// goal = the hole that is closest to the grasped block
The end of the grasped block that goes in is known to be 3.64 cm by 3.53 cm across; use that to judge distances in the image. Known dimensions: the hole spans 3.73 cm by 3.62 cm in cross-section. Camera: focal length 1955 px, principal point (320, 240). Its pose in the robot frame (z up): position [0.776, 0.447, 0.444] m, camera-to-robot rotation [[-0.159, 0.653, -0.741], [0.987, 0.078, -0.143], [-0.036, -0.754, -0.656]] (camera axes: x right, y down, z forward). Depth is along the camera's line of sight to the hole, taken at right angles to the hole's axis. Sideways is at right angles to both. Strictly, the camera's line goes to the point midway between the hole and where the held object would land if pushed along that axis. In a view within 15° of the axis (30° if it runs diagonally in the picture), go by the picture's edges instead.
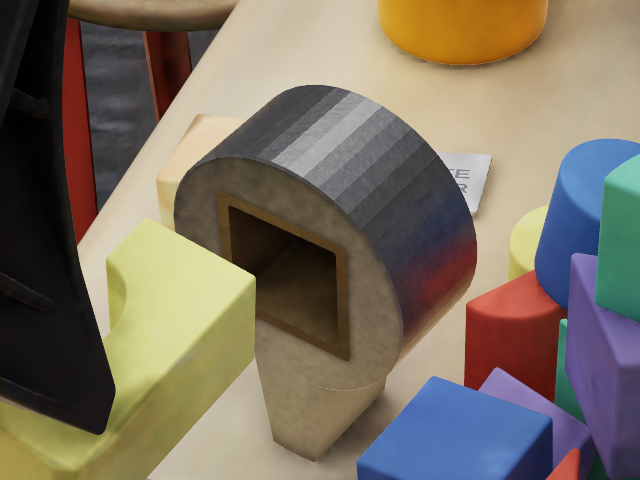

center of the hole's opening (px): (283, 276)
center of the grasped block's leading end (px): (202, 287)
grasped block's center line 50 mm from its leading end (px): (86, 408)
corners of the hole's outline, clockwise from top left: (227, 204), (335, 253), (338, 348), (234, 298)
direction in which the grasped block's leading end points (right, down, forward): [0.56, -0.60, 0.57]
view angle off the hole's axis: 55°
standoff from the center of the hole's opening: 28.1 mm
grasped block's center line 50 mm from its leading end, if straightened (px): (80, 397)
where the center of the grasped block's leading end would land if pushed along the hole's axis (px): (264, 230)

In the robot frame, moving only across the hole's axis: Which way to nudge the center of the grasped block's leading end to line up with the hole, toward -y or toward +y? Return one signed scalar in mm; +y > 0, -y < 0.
+5.1

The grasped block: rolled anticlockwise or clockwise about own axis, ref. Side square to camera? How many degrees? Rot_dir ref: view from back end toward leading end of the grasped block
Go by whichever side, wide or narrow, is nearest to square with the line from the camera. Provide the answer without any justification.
anticlockwise, 27°

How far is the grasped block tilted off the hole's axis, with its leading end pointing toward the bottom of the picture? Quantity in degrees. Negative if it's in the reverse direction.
-3

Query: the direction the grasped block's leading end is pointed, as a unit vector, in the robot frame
[-0.90, 0.42, 0.06]

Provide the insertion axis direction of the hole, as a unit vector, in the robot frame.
[-0.89, 0.45, 0.00]

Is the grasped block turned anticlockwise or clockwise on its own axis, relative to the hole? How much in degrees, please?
clockwise, 7°

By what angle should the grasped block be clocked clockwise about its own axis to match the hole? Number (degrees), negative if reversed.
-7

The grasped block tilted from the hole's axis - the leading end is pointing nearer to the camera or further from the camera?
nearer

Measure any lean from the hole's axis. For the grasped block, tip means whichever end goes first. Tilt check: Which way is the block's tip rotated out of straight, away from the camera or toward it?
The tip is rotated 2° toward the camera.

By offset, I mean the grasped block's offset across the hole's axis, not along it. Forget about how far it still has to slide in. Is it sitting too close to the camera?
Yes

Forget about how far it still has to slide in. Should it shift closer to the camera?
No

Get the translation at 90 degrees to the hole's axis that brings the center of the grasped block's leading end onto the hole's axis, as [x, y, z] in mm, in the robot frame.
[2.6, 5.1, -14.4]
